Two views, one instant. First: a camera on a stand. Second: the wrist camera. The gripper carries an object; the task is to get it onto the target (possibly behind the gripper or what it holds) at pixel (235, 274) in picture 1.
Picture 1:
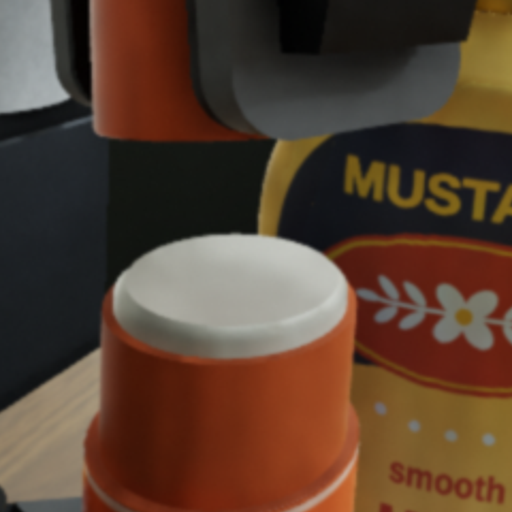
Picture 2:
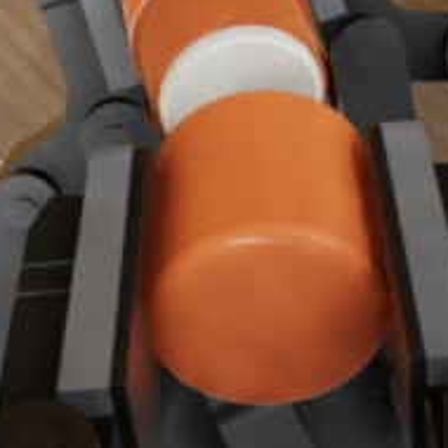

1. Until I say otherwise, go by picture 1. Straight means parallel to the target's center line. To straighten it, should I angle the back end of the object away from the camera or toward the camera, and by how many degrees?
Toward the camera, 9.1 degrees
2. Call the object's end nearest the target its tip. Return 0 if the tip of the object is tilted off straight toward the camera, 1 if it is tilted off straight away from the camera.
0
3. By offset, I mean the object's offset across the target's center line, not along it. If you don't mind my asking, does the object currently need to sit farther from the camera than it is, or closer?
closer
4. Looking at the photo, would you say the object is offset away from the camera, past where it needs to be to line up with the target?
Yes
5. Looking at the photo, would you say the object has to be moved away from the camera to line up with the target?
No
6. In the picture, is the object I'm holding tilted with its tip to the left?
No
